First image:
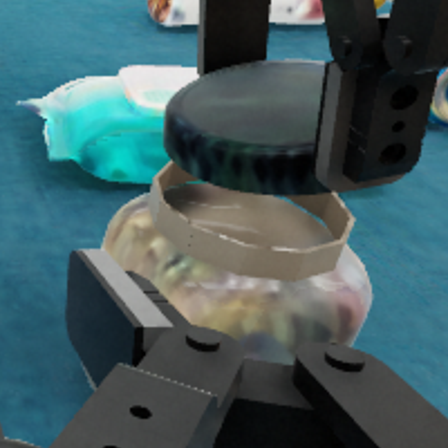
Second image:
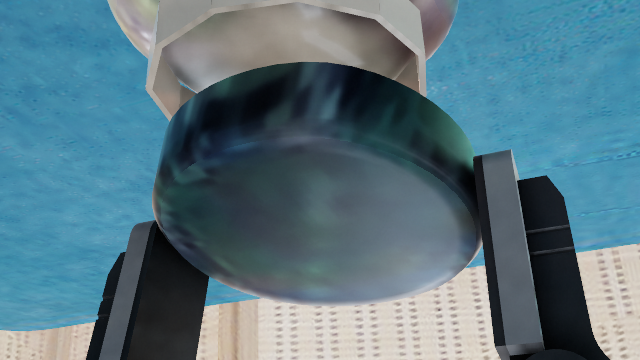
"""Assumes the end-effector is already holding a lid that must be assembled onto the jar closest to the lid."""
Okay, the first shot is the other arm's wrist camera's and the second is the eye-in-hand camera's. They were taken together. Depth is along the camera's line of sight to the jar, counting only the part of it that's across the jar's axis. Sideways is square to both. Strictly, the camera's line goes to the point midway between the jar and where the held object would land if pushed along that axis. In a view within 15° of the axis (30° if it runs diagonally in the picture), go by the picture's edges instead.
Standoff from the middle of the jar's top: 20 mm
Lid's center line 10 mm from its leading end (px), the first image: [275, 112]
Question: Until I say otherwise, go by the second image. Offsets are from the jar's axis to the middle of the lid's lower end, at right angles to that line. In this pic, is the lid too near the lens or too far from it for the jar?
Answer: Too far
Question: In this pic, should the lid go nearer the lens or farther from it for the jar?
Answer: Nearer
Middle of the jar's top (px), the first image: [249, 197]
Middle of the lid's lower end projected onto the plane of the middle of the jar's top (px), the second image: [319, 99]
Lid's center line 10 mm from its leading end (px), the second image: [320, 218]
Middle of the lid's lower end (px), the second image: [322, 178]
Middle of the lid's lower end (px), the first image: [272, 139]
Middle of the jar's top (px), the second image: [289, 93]
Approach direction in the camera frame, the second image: [-0.03, -0.90, 0.43]
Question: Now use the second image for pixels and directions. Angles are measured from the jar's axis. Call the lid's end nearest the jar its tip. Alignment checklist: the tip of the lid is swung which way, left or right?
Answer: right
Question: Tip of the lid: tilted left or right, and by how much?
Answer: Right by 4°
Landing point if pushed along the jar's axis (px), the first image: [256, 188]
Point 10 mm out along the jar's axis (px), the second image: [289, 132]
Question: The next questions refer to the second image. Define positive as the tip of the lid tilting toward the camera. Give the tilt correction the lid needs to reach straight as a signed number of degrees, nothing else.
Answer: 10
